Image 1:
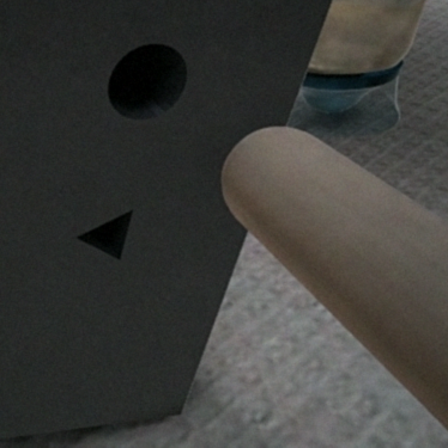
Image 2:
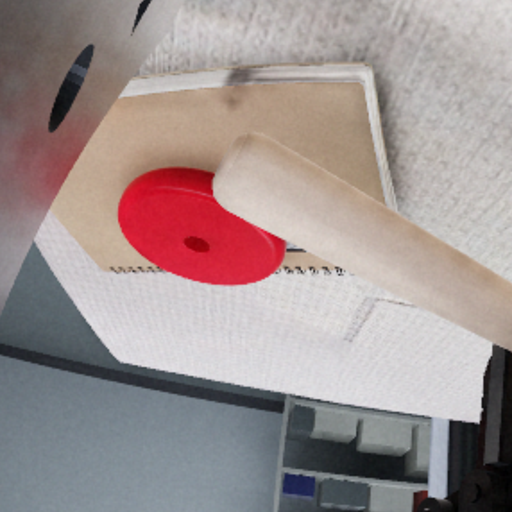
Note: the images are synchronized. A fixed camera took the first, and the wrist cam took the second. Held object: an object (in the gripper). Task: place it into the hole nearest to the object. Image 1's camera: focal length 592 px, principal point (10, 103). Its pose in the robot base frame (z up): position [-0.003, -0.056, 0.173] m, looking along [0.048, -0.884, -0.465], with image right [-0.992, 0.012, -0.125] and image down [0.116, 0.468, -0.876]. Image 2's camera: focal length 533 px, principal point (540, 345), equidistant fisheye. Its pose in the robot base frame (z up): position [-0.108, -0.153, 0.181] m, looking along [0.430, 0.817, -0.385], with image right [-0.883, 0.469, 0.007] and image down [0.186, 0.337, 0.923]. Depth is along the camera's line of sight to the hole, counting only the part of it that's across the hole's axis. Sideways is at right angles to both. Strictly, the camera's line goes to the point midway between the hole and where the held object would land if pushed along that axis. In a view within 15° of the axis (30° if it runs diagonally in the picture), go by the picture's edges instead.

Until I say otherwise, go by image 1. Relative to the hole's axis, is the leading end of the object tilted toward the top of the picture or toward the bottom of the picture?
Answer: Down

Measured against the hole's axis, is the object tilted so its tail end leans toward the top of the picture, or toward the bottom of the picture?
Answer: Up
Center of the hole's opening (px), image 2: (70, 88)
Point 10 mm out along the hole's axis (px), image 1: (172, 105)
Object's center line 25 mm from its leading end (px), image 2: (336, 219)
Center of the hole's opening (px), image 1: (147, 82)
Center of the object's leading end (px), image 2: (223, 159)
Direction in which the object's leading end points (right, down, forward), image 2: [-0.66, -0.33, -0.68]
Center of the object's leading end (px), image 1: (255, 162)
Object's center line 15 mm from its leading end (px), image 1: (330, 221)
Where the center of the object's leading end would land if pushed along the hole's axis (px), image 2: (68, 88)

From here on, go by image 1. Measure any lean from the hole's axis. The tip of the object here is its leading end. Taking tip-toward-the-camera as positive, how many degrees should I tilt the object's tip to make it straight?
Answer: 2 degrees
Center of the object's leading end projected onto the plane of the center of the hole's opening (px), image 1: (155, 74)

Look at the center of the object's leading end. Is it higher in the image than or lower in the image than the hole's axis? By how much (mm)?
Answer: 2.0 mm higher

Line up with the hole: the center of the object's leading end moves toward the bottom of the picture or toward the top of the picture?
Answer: Down
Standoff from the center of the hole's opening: 32.4 mm
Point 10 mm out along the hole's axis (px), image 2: (116, 109)

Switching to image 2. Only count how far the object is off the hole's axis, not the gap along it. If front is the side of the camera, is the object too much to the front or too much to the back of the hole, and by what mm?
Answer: Too much to the front, 2.0 mm.

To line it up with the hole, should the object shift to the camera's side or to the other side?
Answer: the other side
